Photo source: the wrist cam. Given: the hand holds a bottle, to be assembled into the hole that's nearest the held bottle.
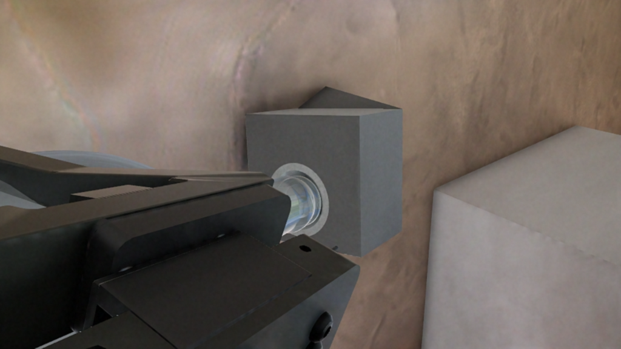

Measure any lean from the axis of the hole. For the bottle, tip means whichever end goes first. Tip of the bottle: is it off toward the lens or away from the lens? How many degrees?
Away from the lens, 5°
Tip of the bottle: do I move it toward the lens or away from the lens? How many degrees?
Toward the lens, 5°
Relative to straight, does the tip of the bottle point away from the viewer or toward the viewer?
away
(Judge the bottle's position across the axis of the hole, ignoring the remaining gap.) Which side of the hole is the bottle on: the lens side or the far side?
the lens side
